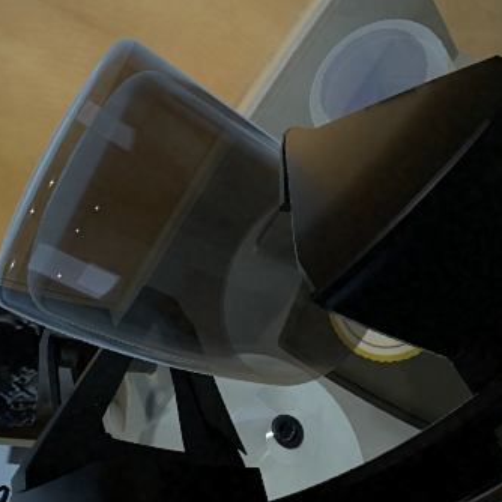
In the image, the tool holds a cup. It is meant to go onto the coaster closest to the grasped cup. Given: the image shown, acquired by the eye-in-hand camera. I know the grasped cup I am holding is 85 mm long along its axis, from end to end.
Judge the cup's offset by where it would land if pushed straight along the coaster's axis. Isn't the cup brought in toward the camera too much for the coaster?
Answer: Yes
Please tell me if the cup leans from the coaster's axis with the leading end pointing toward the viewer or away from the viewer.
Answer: Toward
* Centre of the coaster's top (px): [386, 292]
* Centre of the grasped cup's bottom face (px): [289, 280]
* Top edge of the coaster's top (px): [394, 223]
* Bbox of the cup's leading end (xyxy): [220, 186, 385, 385]
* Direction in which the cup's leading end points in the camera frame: [0.66, 0.48, 0.57]
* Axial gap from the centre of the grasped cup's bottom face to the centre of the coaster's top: 93 mm
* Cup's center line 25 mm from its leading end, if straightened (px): [235, 270]
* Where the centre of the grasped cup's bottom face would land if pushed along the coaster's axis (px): [392, 294]
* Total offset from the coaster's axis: 4 mm
